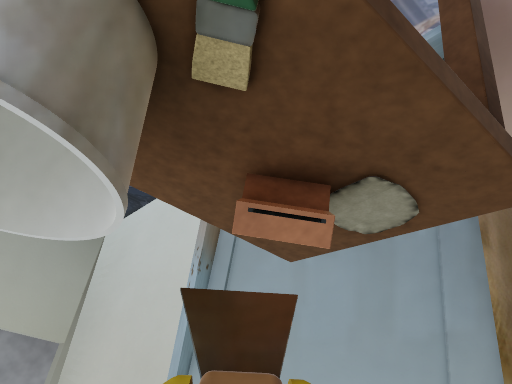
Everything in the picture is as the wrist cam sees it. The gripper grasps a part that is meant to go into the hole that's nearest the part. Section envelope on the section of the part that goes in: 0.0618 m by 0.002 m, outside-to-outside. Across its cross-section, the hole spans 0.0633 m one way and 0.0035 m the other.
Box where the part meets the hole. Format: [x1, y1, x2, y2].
[90, 84, 390, 384]
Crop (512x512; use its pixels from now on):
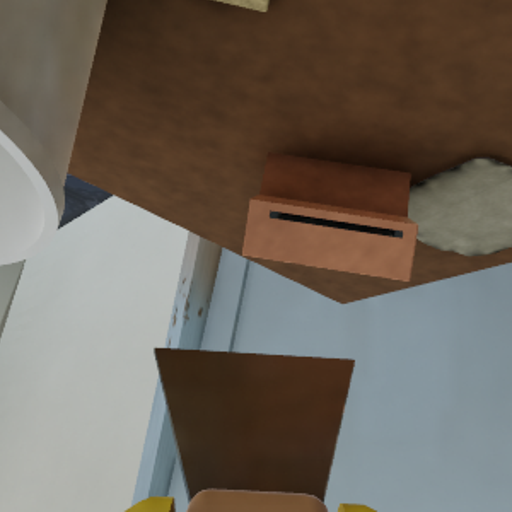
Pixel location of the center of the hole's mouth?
(335, 224)
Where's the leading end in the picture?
(255, 356)
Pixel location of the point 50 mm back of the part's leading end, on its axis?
(254, 416)
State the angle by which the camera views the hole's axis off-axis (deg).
5.0 degrees
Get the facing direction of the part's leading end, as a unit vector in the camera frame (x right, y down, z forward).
[-0.04, -0.04, 1.00]
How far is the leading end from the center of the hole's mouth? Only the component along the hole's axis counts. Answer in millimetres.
Hard to tell from nearly end-on: probably 139 to 177 mm. A look from the side would help.
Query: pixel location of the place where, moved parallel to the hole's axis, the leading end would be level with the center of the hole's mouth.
(285, 274)
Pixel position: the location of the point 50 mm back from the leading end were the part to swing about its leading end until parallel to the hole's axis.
(233, 414)
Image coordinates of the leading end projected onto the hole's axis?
(343, 269)
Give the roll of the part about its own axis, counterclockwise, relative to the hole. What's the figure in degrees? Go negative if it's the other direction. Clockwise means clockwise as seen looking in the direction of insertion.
4.3
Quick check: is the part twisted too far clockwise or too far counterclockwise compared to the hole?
counterclockwise
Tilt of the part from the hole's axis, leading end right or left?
Left
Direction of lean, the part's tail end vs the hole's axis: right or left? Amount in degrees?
Right, 5.8 degrees
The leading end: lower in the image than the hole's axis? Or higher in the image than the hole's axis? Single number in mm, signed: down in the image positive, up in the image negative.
27.1
